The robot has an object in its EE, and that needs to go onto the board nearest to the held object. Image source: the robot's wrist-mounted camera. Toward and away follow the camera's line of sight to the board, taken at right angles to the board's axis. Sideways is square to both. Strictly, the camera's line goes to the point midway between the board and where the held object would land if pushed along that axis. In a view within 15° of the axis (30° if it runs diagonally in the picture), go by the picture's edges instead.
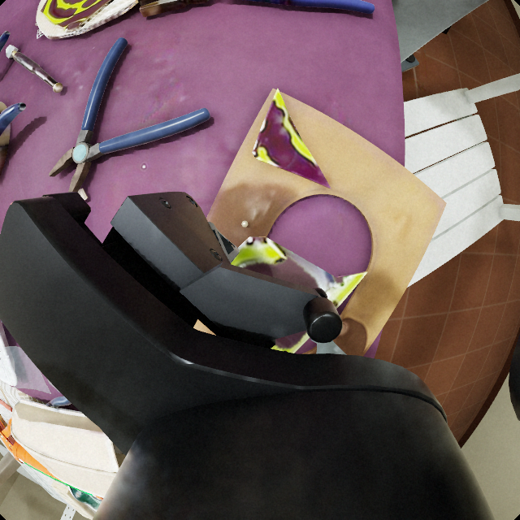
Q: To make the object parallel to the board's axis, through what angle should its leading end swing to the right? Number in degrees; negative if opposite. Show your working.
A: Leading end at (270, 295)
10 mm back along its center line: (273, 300)
If it were straight, that would be at (271, 302)
The difference has a component of 2.5 px to the right
At about 1.9 px/mm, that's 2.5 / 1.9 = 1.3 mm
Its back end leans asin(1.3 / 10) = 7° that way, so its leading end points to the left
=> 7
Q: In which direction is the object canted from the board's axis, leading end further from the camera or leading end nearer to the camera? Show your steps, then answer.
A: Leading end at (270, 295)
10 mm back along its center line: (273, 300)
If it were straight, that would be at (271, 302)
The difference has a component of 1.3 px nearer to the camera
At about 1.73 px/mm, that's 1.3 / 1.73 = 0.8 mm
Its back end leans asin(0.8 / 10) = 5° that way, so its leading end points further from the camera
=> Further
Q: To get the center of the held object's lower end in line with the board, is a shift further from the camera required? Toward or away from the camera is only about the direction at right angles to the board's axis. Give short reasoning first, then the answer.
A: Leading end at (270, 295), board at (302, 290)
Gap along the axis ≈ 36.6 mm
Pushed straight on, it lands at (266, 275)
Its miss has a component of 27.7 px nearer to the camera
Scale that way ≈ 1.3 px/mm
Offset = 27.7 / 1.3 = 21.3 mm
=> Yes
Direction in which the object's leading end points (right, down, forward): [-0.14, -0.12, 0.98]
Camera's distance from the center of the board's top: 18.4 cm
